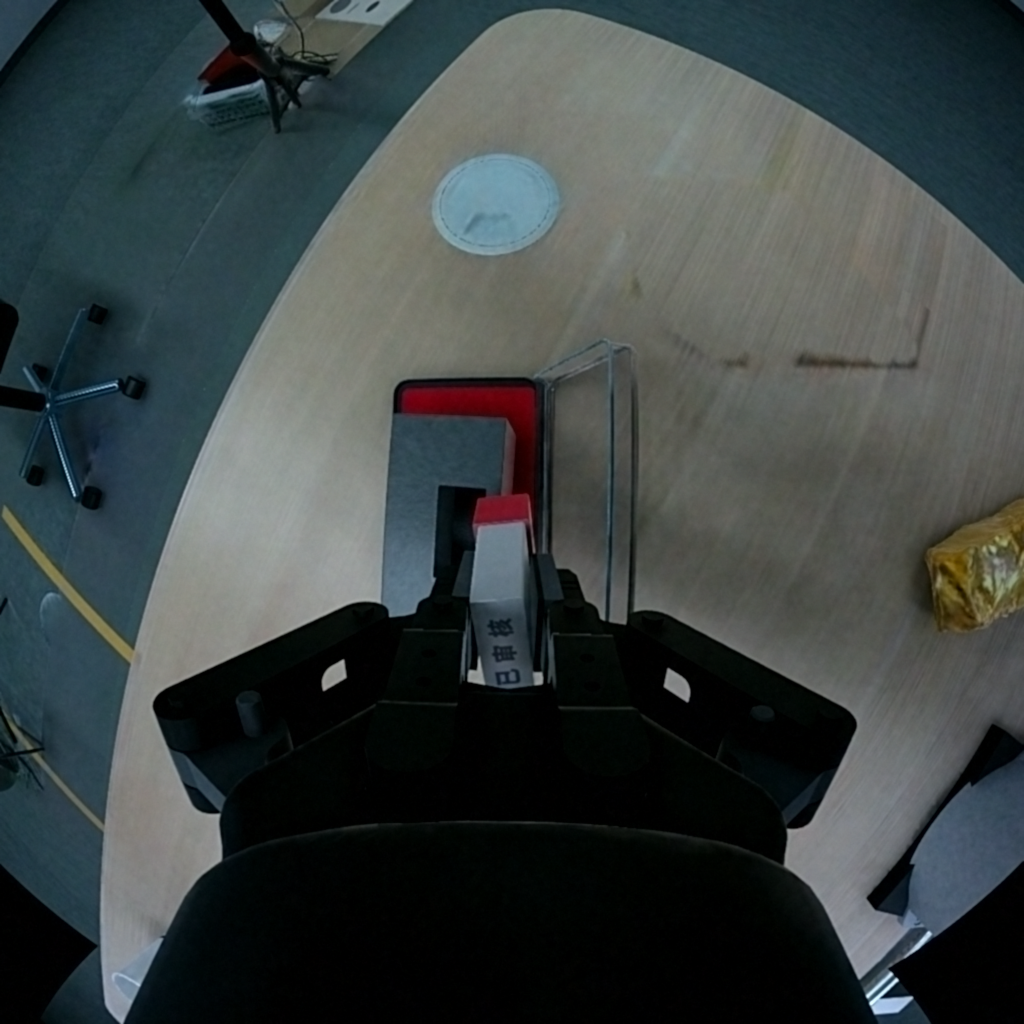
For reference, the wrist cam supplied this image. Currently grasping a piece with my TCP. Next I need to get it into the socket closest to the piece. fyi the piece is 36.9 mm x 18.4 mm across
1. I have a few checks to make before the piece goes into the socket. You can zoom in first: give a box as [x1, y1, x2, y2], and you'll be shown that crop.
[380, 410, 670, 700]
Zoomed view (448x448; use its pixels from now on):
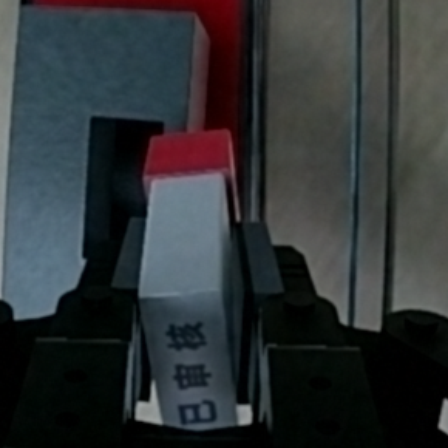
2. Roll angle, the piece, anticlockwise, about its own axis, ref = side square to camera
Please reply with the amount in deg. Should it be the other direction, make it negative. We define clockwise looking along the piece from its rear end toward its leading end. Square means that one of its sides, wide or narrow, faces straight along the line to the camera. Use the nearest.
9
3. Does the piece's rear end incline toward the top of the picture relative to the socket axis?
no
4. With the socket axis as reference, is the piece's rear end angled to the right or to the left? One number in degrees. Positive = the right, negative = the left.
3
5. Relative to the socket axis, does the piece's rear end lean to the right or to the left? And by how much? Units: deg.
3° right
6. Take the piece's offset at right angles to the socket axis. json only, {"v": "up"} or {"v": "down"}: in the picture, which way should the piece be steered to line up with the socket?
{"v": "up"}
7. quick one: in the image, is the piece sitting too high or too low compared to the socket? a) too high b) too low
b
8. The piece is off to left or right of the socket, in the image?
Right
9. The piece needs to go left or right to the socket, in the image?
Left
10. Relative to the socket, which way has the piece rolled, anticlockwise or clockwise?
anticlockwise
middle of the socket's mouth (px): (122, 191)
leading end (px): (199, 203)
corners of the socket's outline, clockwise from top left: (90, 115), (164, 120), (154, 266), (81, 259)
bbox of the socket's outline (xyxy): [81, 115, 164, 266]
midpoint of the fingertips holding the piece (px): (196, 277)
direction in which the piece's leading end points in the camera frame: [0.01, -0.40, 0.91]
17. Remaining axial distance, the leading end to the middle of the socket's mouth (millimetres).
Hard to tell when looking along the axis: roughly 4 to 26 mm. A side view would settle it.
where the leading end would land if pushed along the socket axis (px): (204, 198)
